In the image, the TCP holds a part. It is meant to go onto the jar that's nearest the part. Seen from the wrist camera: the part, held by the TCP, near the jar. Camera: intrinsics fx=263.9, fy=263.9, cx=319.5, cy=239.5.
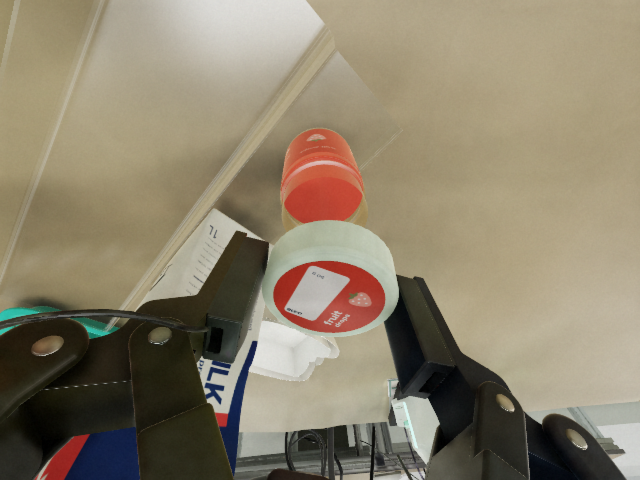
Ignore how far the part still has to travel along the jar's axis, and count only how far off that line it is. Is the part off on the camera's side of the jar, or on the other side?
the other side
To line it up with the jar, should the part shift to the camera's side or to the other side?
the camera's side
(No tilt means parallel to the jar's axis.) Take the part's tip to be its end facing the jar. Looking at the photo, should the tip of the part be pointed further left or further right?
It should be pointed further left.
